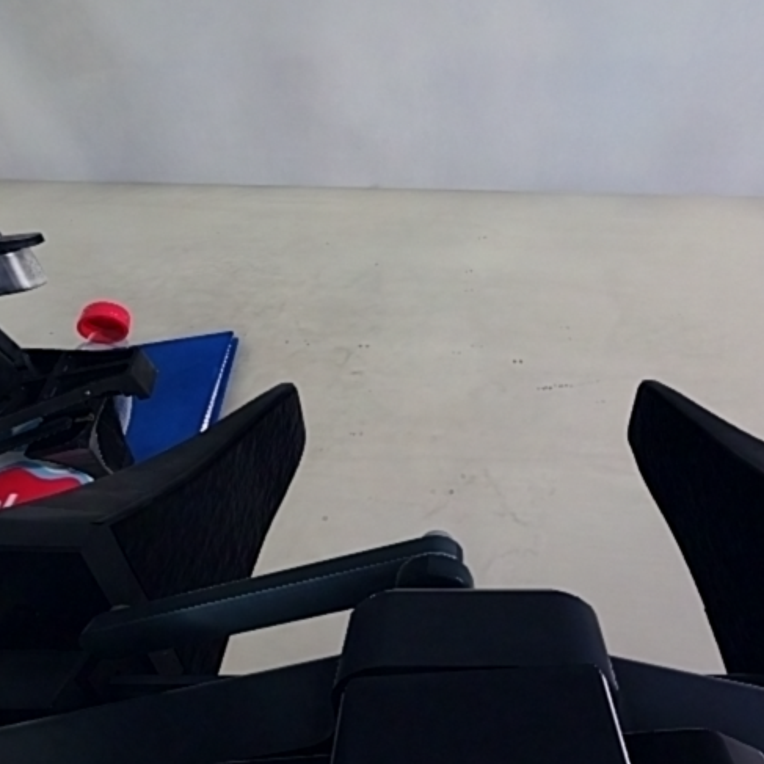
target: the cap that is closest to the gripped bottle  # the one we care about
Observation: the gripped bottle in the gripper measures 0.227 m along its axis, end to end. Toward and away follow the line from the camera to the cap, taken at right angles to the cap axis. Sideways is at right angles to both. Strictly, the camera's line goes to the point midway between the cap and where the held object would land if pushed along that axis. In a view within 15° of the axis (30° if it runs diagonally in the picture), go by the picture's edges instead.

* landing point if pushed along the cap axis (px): (112, 331)
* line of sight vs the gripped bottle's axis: 43.5°
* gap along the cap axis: 1.3 cm
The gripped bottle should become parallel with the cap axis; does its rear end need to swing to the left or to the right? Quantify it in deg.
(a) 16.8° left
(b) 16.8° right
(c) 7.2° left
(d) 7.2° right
d
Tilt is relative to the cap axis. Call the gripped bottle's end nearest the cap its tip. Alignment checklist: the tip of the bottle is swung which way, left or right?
right
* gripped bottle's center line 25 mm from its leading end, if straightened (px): (102, 366)
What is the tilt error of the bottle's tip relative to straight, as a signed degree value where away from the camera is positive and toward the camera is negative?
+2.7°
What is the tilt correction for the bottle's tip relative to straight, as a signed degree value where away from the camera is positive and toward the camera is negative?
-2.7°
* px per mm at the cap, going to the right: 1.7
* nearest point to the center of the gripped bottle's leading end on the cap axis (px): (100, 341)
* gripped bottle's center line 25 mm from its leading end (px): (97, 364)
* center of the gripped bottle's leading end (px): (109, 342)
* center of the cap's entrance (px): (103, 329)
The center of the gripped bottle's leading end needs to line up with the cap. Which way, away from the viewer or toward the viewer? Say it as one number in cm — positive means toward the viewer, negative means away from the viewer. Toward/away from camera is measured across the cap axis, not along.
0.0
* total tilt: 7.7°
